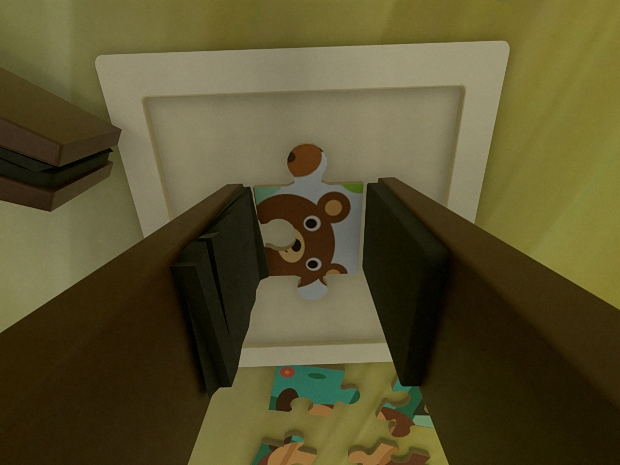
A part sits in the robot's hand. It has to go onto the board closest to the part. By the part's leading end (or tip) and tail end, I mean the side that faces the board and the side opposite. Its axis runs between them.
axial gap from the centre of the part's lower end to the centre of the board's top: 9.0 mm
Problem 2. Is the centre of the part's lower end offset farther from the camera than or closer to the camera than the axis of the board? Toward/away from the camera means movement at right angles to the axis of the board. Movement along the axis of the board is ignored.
closer
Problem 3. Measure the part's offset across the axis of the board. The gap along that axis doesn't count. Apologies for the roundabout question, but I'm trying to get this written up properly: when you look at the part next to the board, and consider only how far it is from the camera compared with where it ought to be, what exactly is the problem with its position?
It's too close to the camera
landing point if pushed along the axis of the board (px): x=309, y=221
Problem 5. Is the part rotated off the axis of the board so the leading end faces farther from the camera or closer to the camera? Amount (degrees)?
closer, 7.3°
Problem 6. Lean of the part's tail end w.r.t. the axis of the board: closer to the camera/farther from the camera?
farther
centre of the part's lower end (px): x=310, y=230
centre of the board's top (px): x=309, y=239
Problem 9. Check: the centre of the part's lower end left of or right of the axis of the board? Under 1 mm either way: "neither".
neither
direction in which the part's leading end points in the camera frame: [0.00, -0.46, 0.89]
